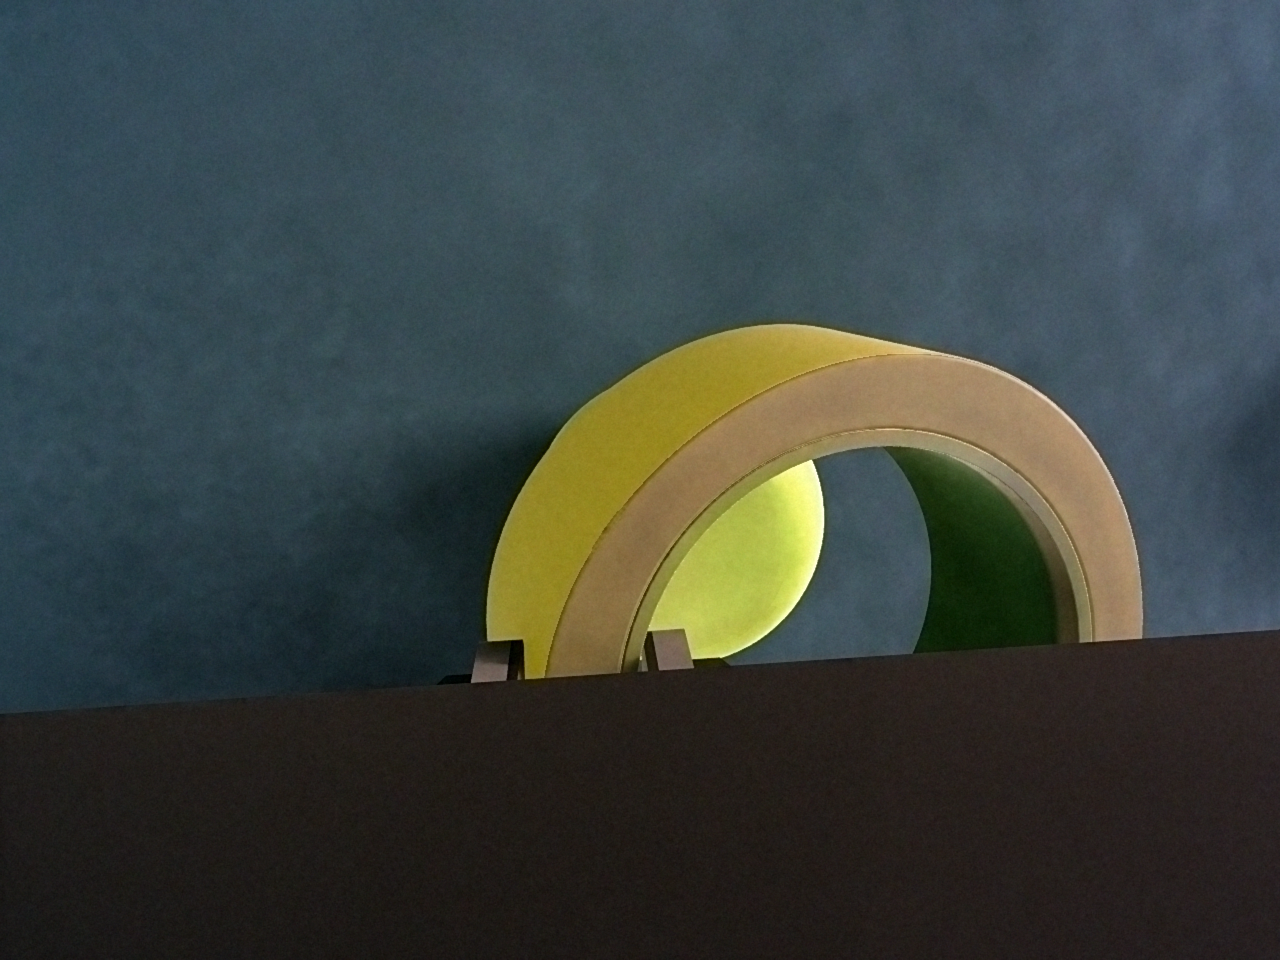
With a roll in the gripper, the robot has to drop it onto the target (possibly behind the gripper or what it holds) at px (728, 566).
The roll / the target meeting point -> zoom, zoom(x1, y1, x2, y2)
zoom(270, 180, 1050, 960)
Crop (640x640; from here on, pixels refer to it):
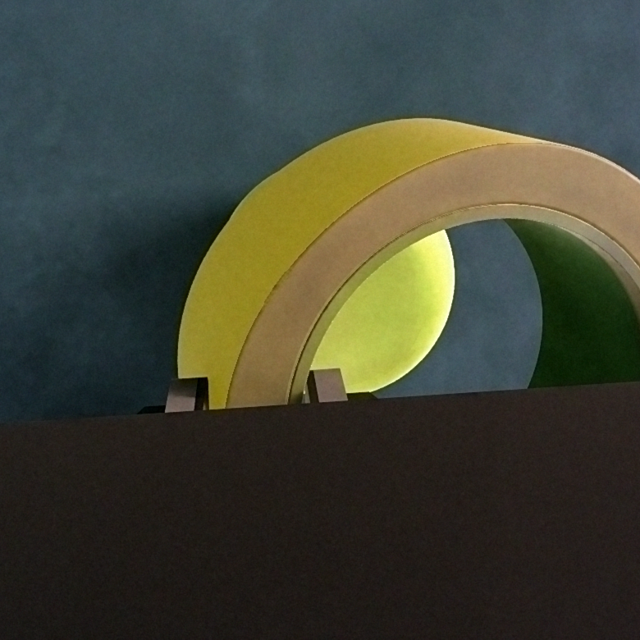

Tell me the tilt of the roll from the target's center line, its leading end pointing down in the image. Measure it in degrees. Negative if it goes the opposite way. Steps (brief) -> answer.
Leading end at (397, 337)
30 mm back along its center line: (449, 379)
If it were straight, that would be at (451, 389)
The difference has a component of 10.3 px up in the image
At about 4.41 px/mm, that's 10.3 / 4.41 = 2.3 mm
Its tail end leans asin(2.3 / 30) = 4° that way, so its leading end points down in the image
Final answer: 4

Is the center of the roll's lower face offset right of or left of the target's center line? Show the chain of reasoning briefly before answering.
Leading end at (397, 337), target at (375, 317)
Gap along the axis ≈ 10.9 mm
Pushed straight on, it lands at (380, 322)
Its miss has a component of 5.2 px right
Scale that way ≈ 3.85 px/mm
Offset = 5.2 / 3.85 = 1.4 mm
Final answer: right

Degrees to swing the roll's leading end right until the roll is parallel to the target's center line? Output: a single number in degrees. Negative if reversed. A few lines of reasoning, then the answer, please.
Leading end at (397, 337)
30 mm back along its center line: (449, 379)
If it were straight, that would be at (451, 389)
The difference has a component of 2.6 px left
At about 4.43 px/mm, that's 2.6 / 4.43 = 0.6 mm
Its tail end leans asin(0.6 / 30) = 1° that way, so its leading end points right
Final answer: -1

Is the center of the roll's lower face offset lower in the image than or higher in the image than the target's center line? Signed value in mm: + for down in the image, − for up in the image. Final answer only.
1.5

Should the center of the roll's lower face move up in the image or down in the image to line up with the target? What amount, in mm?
up, 1.5 mm

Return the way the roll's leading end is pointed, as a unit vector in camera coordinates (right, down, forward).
[-0.27, -0.20, 0.94]

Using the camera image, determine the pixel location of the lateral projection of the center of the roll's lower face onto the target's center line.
(392, 332)
